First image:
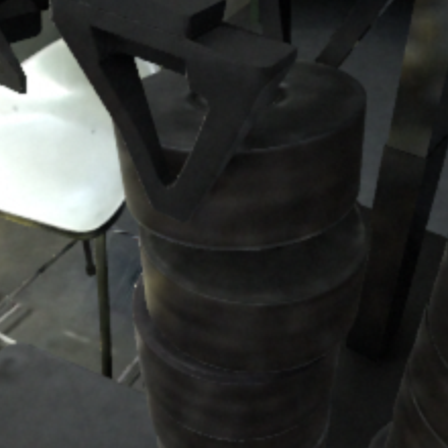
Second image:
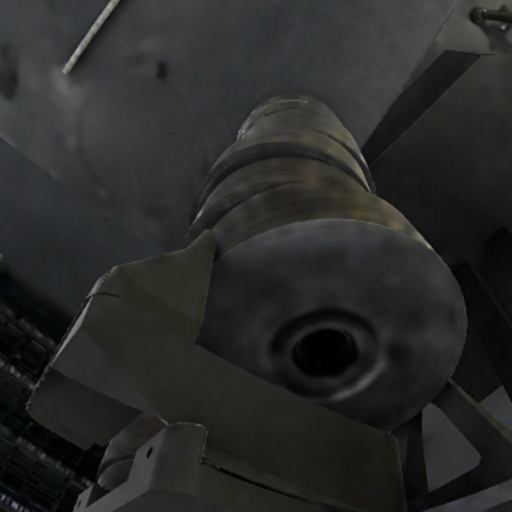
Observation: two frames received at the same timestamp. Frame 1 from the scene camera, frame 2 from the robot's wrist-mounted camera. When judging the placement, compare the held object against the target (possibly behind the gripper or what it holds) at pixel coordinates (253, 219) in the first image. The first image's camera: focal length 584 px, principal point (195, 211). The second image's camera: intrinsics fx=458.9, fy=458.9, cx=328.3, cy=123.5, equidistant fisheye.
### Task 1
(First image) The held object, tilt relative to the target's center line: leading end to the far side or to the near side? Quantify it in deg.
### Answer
5 deg to the near side

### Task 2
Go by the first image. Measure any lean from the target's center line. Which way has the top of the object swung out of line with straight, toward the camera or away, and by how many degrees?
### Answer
Away from the camera, 5°

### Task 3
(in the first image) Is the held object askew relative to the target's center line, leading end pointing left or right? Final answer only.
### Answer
Right

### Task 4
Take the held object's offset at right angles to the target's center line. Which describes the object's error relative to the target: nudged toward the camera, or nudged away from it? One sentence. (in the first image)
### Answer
It's nudged away from the camera.

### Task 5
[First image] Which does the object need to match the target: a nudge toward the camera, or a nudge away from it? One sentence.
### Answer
It needs a nudge toward the camera.

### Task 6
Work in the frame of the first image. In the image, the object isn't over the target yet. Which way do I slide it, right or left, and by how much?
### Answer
Right, 5.8 mm

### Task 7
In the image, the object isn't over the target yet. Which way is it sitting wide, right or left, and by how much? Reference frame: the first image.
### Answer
Left, 5.8 mm

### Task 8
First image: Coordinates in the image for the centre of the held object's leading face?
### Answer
(240, 184)

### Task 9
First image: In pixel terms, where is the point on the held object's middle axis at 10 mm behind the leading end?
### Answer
(239, 163)

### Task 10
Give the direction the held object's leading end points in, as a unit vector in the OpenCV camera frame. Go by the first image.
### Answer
[0.08, 0.85, 0.53]

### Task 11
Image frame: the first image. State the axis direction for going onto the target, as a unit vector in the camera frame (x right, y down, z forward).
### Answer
[0.03, 0.80, 0.61]

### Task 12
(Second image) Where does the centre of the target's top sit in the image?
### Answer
(287, 290)

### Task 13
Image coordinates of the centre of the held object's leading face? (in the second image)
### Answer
(312, 296)

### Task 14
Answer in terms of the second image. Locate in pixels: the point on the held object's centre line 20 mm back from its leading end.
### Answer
(318, 323)

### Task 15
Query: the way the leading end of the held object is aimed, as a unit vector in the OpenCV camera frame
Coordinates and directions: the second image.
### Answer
[-0.14, -0.15, 0.98]

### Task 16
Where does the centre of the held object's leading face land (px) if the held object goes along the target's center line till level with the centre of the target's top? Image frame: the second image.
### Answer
(312, 282)

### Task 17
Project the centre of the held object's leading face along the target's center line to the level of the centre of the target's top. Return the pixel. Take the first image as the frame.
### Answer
(239, 205)
